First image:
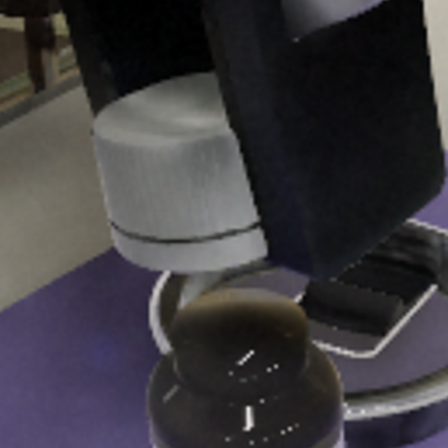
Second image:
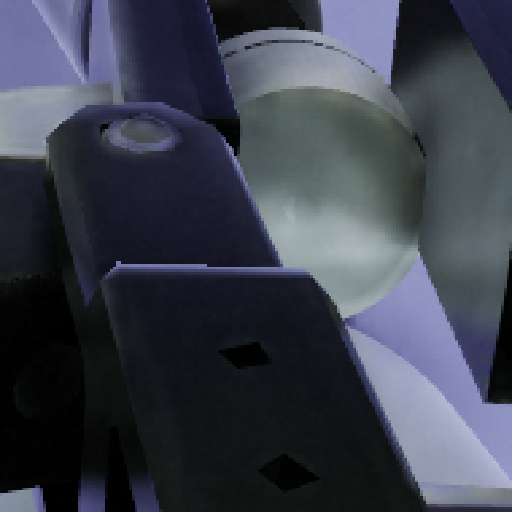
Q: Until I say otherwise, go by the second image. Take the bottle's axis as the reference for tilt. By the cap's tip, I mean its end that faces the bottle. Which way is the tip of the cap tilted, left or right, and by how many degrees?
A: Right, 6 degrees

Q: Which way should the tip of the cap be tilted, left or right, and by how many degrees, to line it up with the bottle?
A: Left, 6 degrees

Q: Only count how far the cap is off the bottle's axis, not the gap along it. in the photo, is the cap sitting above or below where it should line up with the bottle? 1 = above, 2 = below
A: 2

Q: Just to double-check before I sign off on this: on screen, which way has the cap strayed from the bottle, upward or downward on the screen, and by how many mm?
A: Downward, 3 mm

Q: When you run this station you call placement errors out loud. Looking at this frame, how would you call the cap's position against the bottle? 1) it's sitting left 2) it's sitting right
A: 2

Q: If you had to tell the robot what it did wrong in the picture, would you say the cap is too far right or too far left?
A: I'd say it's too far right.

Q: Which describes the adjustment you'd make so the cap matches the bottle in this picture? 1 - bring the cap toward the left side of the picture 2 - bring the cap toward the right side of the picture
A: 1

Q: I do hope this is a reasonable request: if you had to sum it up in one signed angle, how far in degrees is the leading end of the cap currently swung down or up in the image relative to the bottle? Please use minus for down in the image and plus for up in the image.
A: +3°

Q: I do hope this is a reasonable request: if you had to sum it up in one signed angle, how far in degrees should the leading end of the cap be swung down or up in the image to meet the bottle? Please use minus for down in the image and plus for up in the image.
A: -3°
